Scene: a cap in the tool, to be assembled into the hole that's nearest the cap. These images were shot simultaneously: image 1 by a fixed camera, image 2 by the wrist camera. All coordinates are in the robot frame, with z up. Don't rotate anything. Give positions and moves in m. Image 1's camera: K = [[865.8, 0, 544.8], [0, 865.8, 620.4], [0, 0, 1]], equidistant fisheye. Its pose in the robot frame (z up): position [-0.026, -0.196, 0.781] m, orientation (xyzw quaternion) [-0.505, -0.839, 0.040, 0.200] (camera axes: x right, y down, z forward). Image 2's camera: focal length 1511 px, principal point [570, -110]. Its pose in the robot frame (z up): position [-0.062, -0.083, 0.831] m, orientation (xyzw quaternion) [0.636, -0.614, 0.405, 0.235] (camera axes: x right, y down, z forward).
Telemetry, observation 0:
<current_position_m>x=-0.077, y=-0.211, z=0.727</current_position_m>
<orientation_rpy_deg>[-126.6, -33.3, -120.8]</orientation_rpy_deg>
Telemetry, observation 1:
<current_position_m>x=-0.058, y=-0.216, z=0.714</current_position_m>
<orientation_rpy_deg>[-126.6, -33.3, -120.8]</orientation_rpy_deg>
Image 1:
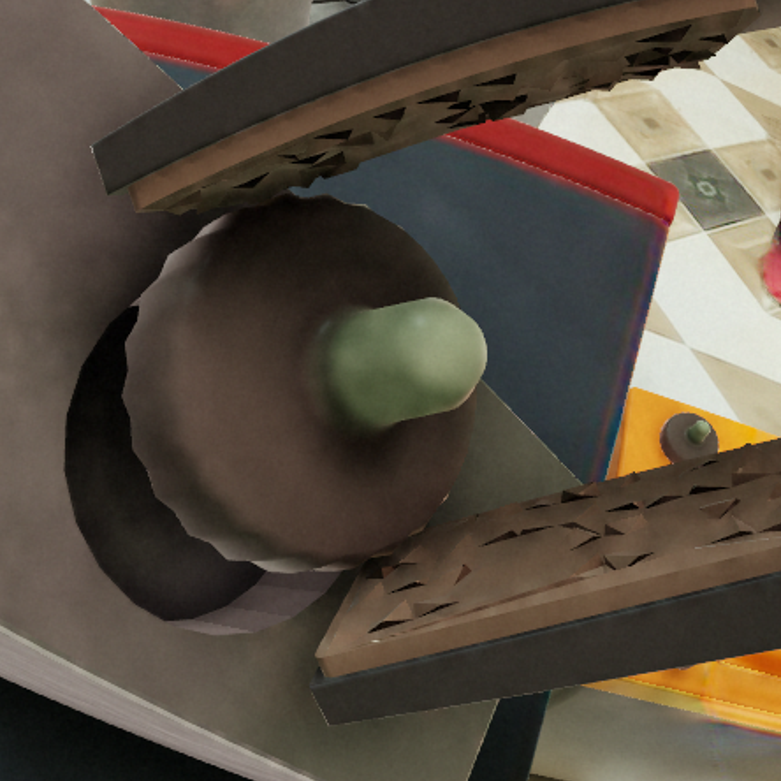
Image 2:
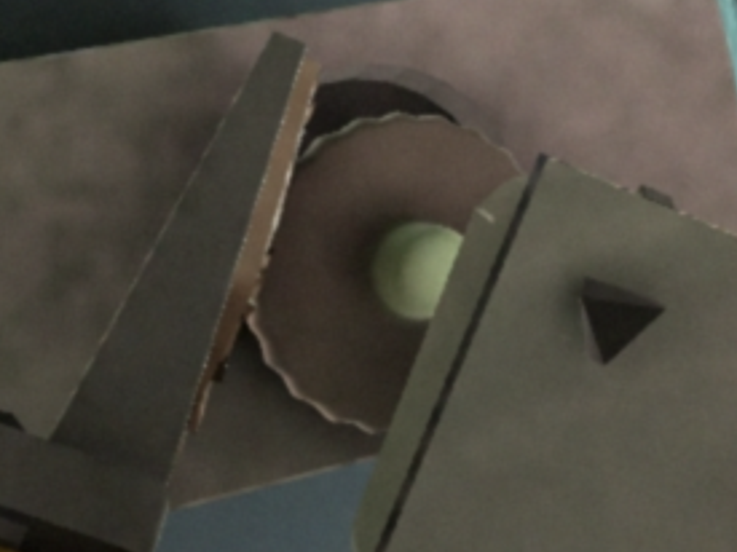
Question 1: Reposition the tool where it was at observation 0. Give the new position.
x=-0.077, y=-0.211, z=0.727
